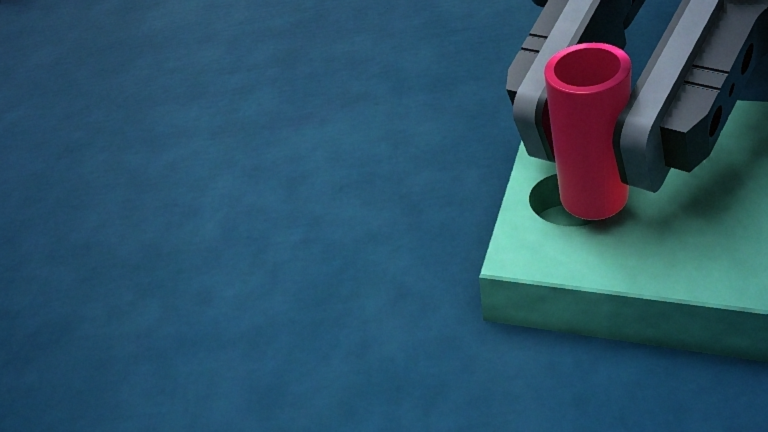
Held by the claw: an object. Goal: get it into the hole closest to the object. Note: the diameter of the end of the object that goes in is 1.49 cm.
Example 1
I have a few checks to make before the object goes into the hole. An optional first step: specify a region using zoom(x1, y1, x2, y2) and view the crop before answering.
zoom(388, 0, 768, 380)
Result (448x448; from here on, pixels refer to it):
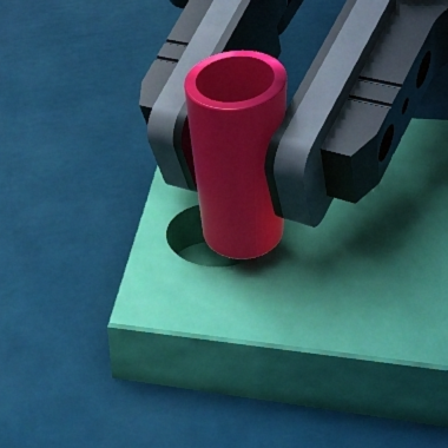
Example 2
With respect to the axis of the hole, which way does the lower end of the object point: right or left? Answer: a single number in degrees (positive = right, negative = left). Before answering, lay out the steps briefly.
Lower end at [242, 233]
30 mm back along its center line: [236, 106]
If it were straight, that would be at [249, 96]
The difference has a component of 12.9 px left
At about 6.25 px/mm, that's 12.9 / 6.25 = 2.1 mm
Its back end leans asin(2.1 / 30) = 4° that way, so its lower end points right
Final answer: 4
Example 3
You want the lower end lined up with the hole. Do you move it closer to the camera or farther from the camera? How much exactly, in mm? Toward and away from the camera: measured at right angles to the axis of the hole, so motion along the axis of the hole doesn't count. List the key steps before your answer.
Lower end at [242, 233], hole at [216, 233]
Gap along the axis ≈ 4.4 mm
Pushed straight in, it lands at [242, 251]
Its miss has a component of 16.7 px closer to the camera
Scale that way ≈ 3.39 px/mm
Offset = 16.7 / 3.39 = 4.9 mm
Final answer: farther, 4.9 mm
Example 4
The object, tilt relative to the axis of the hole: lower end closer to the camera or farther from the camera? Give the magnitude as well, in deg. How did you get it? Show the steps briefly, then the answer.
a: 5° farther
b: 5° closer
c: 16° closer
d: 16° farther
If it were straight, the object would be seen about 50° from end-on
It's seen about 45° from end-on
Its back end leans 50 - 45 = 5° closer to the camera, so its lower end points farther from the camera
Final answer: a
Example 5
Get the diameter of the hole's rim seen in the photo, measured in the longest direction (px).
102 px
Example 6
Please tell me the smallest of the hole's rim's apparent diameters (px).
64 px
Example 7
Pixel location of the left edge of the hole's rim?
[166, 232]
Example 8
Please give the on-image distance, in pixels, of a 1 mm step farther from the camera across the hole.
3.3
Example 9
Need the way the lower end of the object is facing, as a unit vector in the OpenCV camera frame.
[0.23, 0.69, 0.69]
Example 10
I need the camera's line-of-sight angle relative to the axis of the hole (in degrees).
49°
